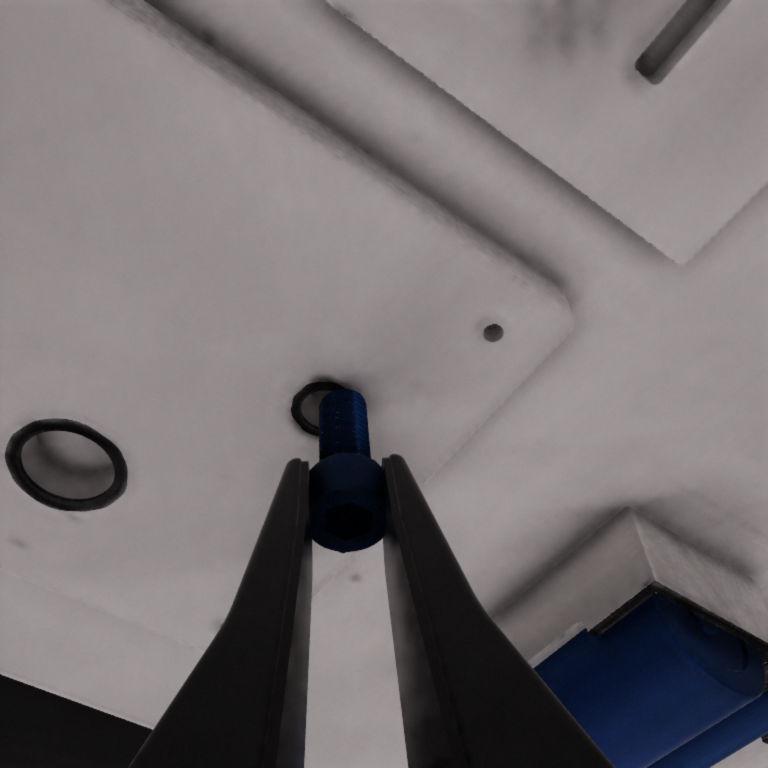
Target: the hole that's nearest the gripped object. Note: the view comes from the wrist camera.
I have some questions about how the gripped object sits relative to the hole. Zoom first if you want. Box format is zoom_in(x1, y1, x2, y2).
zoom_in(190, 280, 440, 530)
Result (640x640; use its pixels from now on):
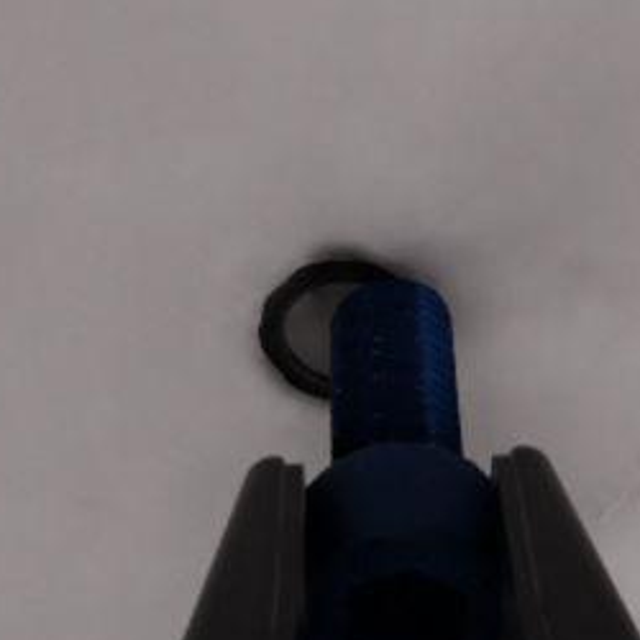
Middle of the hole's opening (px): [347, 335]
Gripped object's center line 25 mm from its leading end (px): [403, 579]
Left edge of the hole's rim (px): [283, 329]
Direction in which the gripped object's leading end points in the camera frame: [-0.07, -0.56, 0.82]
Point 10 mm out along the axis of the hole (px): [338, 426]
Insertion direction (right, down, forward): [0.00, -0.56, 0.83]
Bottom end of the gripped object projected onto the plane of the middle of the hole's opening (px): [392, 307]
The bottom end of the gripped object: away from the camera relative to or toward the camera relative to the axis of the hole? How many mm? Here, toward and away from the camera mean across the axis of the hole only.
Toward, 3 mm
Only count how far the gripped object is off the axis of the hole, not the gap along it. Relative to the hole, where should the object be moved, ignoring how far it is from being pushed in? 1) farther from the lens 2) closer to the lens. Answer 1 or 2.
1
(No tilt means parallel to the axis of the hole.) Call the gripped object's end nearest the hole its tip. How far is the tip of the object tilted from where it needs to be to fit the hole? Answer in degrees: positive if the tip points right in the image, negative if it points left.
-4°
